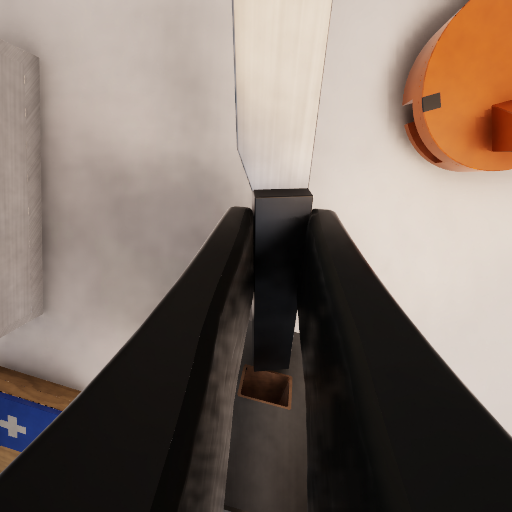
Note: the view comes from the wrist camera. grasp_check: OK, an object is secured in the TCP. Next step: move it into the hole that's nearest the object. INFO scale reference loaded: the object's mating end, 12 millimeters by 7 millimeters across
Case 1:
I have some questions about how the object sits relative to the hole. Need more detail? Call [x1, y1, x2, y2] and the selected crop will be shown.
[180, 280, 370, 470]
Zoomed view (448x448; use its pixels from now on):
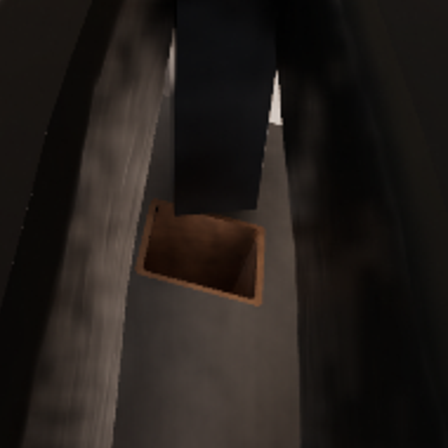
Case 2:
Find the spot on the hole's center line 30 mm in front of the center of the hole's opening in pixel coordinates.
(257, 98)
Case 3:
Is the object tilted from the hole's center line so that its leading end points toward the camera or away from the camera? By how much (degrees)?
Away, 6°
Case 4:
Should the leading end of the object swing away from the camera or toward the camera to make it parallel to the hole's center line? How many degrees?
Toward, 6°
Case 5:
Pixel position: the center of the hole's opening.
(203, 248)
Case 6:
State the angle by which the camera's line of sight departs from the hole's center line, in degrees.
33°
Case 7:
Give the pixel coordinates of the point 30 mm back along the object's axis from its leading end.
(222, 45)
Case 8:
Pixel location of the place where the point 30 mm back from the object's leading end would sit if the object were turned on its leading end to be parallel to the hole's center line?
(264, 41)
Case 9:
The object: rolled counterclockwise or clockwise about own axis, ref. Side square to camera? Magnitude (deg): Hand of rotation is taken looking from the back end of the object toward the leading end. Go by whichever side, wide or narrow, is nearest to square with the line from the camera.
Counterclockwise, 11°
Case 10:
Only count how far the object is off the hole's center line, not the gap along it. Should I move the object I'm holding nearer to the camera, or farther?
I should move it nearer.
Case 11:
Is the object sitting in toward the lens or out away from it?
out
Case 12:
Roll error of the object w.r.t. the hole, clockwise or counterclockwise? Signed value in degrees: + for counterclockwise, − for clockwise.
15
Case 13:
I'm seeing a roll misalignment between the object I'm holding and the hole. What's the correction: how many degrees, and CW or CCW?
15° CW
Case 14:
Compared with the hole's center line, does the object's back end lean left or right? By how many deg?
Left, 9°
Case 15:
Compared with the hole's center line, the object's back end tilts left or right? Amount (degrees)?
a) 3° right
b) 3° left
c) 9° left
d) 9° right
c
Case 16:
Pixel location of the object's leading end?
(212, 191)
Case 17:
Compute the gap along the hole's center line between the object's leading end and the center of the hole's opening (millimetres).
2 mm
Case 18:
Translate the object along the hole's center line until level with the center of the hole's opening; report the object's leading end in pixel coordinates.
(210, 198)
